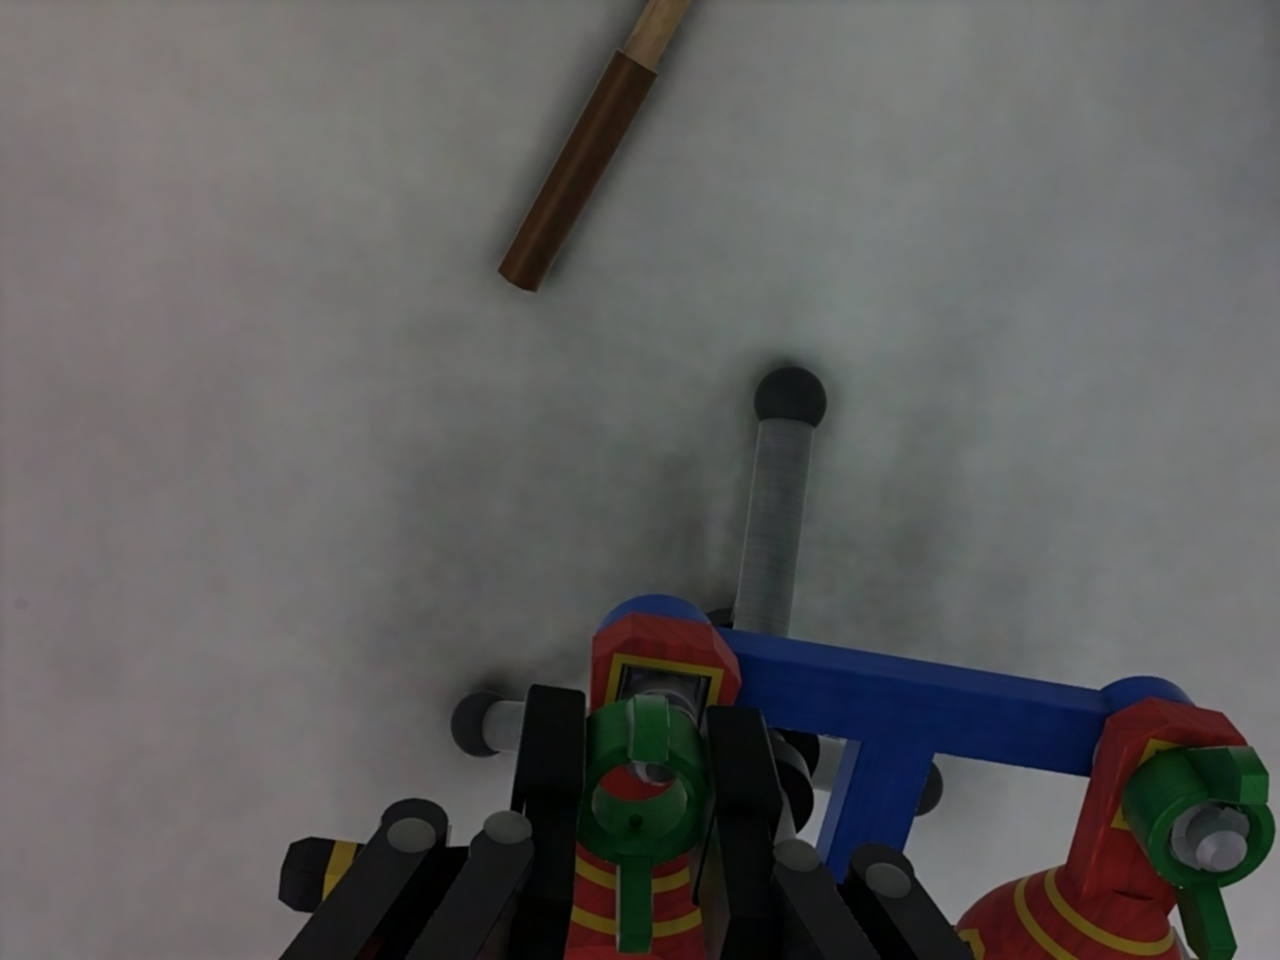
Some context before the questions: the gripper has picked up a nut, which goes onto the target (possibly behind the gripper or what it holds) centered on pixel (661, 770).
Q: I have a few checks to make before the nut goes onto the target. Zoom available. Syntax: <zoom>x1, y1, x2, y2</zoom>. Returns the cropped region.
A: <zoom>460, 620, 760, 920</zoom>
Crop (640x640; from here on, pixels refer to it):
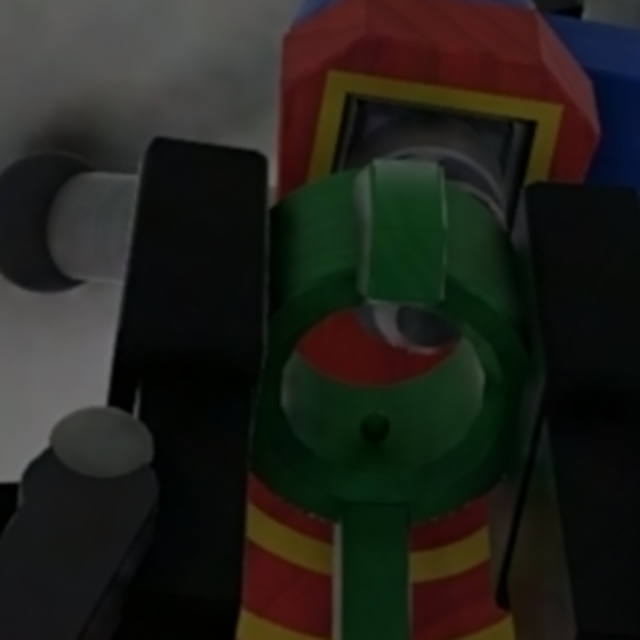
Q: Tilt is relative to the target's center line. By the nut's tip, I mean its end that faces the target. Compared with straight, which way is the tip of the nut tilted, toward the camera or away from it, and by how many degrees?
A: Away from the camera, 2°
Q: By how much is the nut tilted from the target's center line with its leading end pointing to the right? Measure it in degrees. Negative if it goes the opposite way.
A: -1
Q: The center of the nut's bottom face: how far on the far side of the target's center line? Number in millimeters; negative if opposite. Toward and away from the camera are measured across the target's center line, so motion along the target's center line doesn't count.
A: -4.9
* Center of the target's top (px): (429, 321)
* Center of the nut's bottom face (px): (375, 292)
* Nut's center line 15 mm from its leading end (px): (386, 446)
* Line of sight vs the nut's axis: 34°
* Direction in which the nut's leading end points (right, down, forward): [-0.04, -0.36, 0.93]
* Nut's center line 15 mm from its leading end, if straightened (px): (383, 455)
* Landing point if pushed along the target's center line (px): (374, 259)
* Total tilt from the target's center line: 2°
